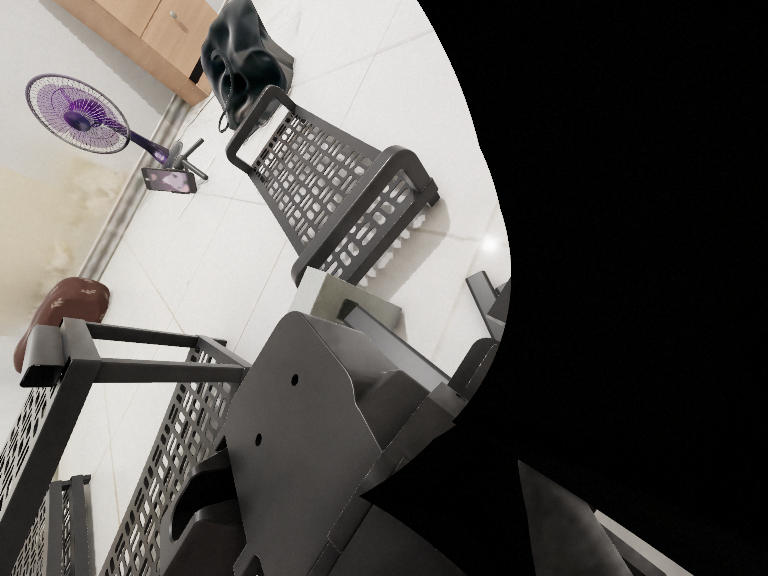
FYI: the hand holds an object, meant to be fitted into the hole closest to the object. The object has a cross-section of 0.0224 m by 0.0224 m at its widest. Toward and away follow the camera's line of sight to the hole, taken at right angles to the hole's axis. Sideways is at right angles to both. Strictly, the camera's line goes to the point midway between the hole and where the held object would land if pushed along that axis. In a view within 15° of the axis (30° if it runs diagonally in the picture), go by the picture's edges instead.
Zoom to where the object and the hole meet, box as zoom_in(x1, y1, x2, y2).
zoom_in(290, 240, 450, 400)
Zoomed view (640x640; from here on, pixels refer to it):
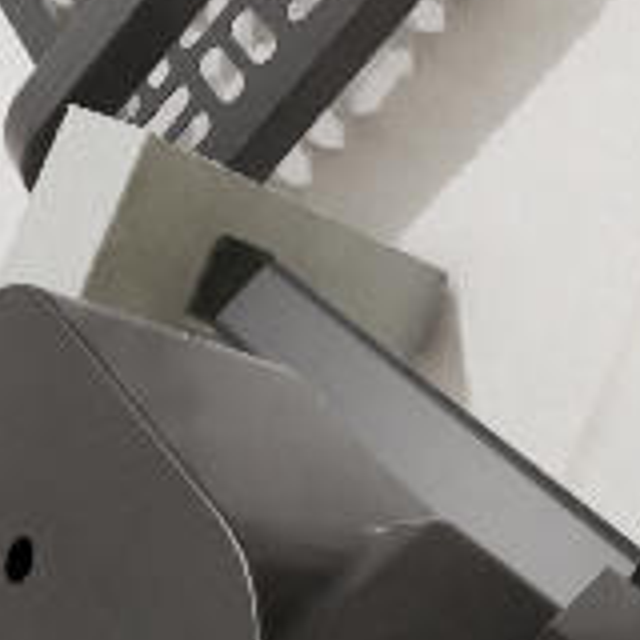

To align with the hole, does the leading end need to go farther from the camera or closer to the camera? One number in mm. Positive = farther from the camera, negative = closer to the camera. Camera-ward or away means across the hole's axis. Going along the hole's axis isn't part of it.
2.3

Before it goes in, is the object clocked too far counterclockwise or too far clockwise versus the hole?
clockwise

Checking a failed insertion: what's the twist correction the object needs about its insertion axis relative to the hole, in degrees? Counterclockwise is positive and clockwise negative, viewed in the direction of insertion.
19°

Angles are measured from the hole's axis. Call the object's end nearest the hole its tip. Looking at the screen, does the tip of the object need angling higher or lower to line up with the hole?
Lower

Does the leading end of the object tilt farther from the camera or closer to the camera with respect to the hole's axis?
Farther

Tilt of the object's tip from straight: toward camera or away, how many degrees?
Away, 2°
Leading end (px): [262, 313]
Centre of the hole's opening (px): [232, 288]
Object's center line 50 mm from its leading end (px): [398, 430]
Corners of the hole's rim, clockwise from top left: [219, 231], [280, 255], [244, 341], [180, 324]
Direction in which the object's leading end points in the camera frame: [-0.64, -0.41, 0.66]
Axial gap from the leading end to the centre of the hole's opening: 14.5 mm
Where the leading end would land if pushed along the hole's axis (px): [222, 294]
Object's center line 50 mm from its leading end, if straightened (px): [425, 389]
